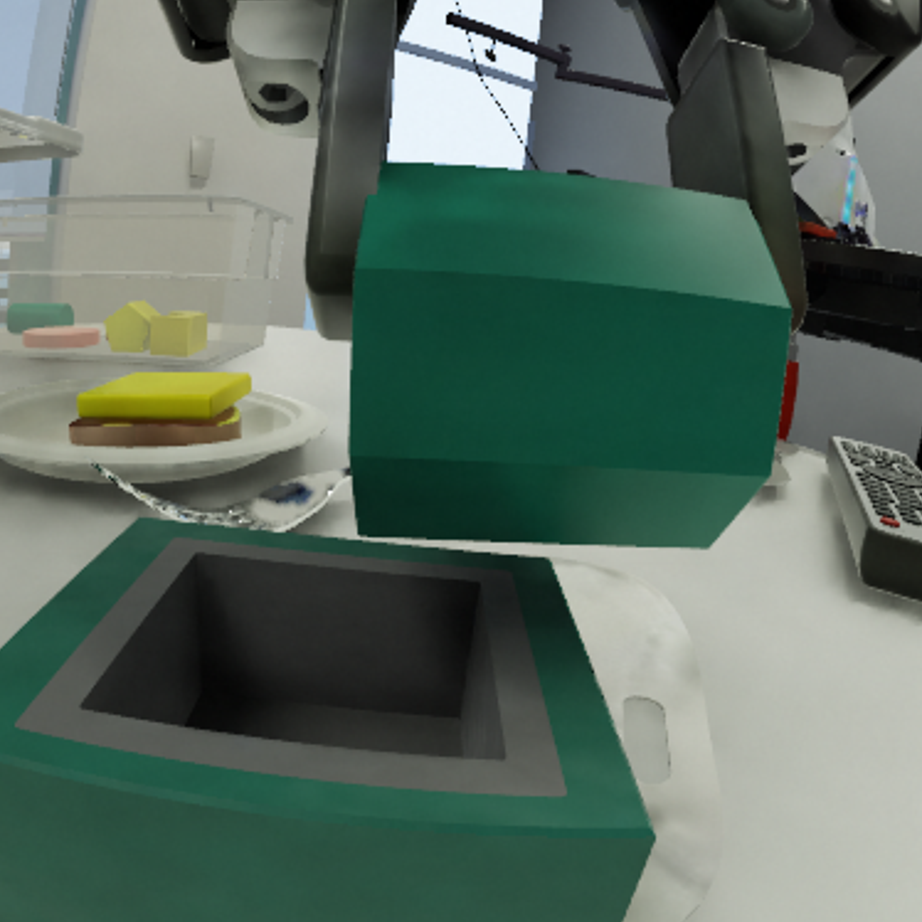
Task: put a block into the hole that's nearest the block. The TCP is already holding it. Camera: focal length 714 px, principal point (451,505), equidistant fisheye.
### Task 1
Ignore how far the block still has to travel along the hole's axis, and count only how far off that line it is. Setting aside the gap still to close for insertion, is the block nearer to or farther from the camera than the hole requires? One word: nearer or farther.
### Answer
farther
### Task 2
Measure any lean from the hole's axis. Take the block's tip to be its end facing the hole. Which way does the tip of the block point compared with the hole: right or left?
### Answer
Right
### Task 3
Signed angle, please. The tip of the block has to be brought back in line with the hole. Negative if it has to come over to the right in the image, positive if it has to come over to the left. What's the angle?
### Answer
3°
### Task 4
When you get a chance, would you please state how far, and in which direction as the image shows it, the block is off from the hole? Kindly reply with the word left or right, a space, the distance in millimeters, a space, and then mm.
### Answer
right 23.7 mm
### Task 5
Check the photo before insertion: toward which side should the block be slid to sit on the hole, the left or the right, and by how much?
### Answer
The left, 23.7 mm
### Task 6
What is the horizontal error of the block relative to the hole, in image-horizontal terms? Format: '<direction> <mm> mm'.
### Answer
right 23.7 mm
